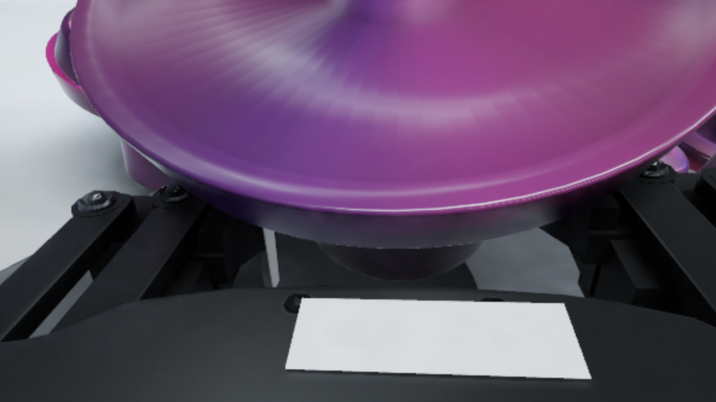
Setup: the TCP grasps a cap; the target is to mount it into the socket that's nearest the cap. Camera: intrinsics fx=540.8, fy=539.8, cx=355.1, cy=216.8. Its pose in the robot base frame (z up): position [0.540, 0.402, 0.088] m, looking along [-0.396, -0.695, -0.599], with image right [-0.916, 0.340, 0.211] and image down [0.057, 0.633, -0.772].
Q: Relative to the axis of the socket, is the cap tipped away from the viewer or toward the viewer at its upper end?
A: Toward

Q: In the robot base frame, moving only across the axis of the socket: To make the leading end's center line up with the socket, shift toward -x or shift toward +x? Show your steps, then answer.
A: Move to the right ≈ -0.4 mm, along [-0.83, 0.56, 0.00]
Move away from the viewer ≈ -0.5 mm, along [-0.56, -0.83, 0.00]
x: -0.4 × -0.83 + -0.5 × -0.56 = 0.6 mm
So: +x

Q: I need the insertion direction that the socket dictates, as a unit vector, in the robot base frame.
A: [0.00, 0.00, -1.00]

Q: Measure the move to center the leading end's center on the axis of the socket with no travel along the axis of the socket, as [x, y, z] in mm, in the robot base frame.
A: [0.6, 0.2, 0.0]

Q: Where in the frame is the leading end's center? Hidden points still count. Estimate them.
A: (399, 200)

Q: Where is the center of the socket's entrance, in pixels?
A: (373, 273)

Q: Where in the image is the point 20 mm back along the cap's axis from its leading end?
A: (398, 121)

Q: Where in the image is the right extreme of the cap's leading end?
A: (496, 218)

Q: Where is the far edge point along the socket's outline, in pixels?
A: (393, 212)

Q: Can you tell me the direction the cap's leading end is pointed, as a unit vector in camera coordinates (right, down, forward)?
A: [0.07, 0.61, 0.79]

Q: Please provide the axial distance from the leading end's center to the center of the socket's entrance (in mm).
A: 19.4

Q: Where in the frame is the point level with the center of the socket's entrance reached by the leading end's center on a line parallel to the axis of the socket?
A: (375, 272)

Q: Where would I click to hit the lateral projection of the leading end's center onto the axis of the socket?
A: (396, 201)
